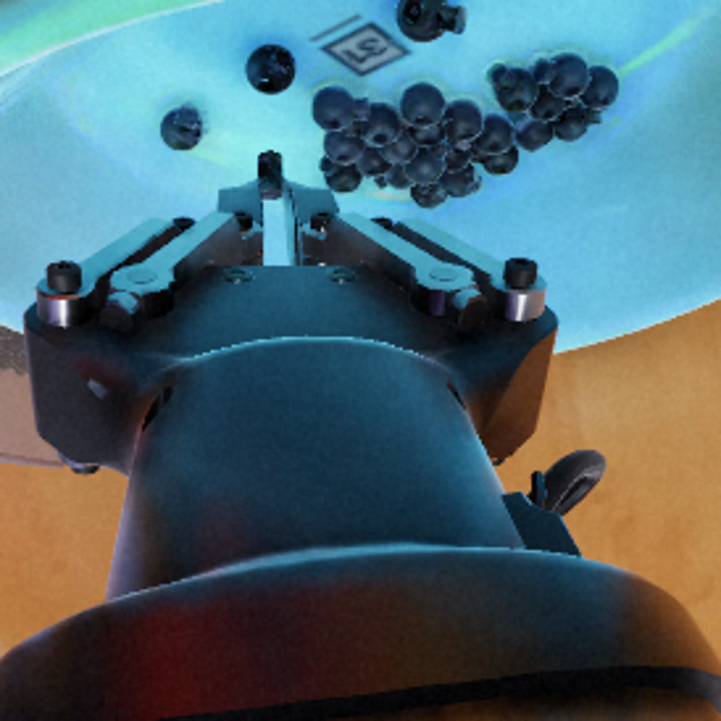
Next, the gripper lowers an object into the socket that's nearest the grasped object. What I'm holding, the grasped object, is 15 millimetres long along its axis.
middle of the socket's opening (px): (270, 86)
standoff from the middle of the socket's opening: 26.0 mm
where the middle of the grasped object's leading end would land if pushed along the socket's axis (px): (270, 83)
